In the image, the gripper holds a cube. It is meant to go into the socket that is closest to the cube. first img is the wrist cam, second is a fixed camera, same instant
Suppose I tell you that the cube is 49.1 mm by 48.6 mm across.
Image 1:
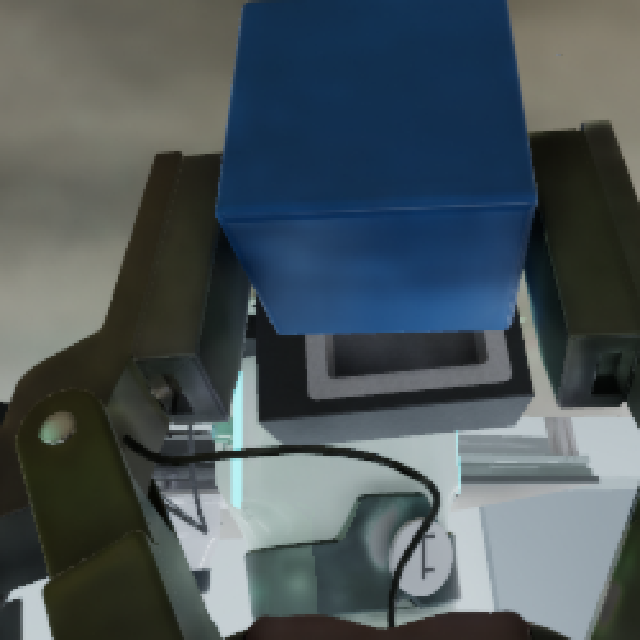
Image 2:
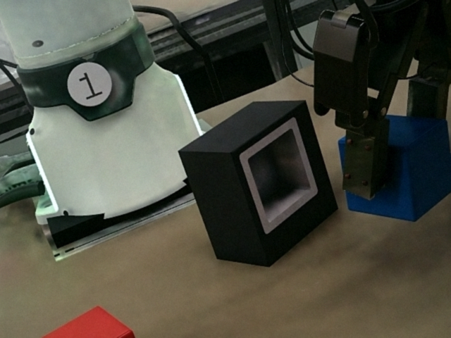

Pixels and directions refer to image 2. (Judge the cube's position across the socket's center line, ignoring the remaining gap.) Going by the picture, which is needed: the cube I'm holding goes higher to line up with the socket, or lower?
lower

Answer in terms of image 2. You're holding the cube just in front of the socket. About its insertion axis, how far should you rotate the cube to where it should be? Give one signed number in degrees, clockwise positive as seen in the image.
-5°

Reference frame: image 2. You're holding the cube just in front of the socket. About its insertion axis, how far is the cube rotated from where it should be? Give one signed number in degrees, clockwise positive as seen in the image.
+5°

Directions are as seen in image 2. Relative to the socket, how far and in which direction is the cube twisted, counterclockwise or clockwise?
It's twisted 5° clockwise.

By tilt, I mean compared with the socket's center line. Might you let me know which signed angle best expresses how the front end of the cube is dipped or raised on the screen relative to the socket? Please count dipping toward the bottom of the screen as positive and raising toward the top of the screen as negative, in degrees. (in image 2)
-5°

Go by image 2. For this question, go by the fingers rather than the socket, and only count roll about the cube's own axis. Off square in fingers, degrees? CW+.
+2°

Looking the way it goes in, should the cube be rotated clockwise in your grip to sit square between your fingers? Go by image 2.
No

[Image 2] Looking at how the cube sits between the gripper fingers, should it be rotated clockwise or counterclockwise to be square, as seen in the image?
Counterclockwise

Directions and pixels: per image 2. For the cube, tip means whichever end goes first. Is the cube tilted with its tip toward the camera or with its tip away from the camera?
It's tilted 3° with its tip toward the camera.

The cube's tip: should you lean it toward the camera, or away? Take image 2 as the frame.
away

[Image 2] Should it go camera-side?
No.
